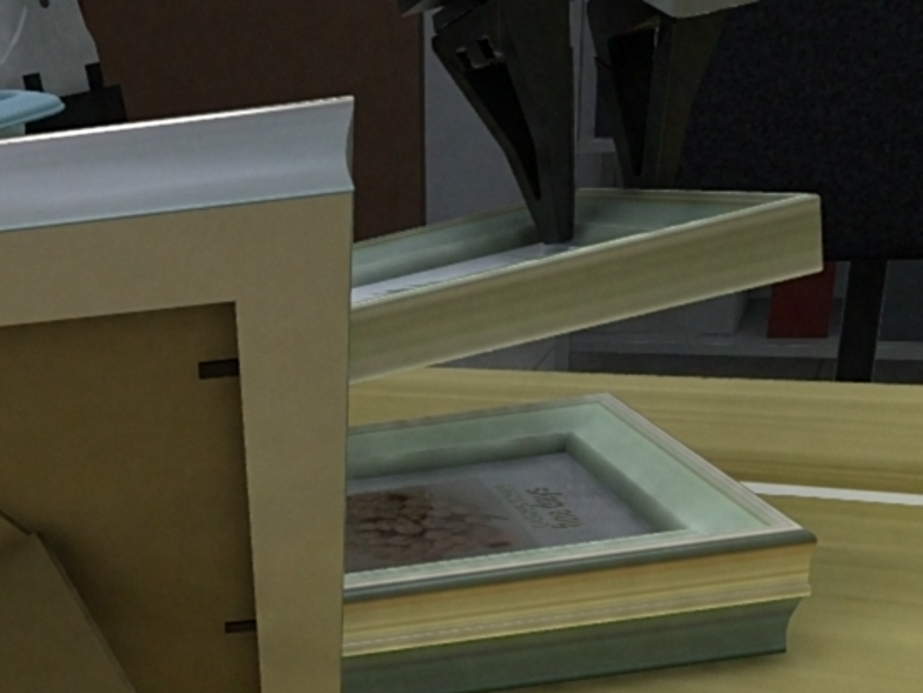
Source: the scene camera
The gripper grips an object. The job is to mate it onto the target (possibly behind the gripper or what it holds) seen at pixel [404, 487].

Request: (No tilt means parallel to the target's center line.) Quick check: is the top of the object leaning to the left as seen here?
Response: Yes.
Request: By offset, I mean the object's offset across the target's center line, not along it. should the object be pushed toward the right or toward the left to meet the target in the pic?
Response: toward the right
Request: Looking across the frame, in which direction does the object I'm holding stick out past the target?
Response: To the left.
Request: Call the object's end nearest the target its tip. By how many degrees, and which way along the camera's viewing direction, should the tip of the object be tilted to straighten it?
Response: 5° away from the camera
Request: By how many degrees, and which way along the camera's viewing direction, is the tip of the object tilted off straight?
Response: 5° toward the camera
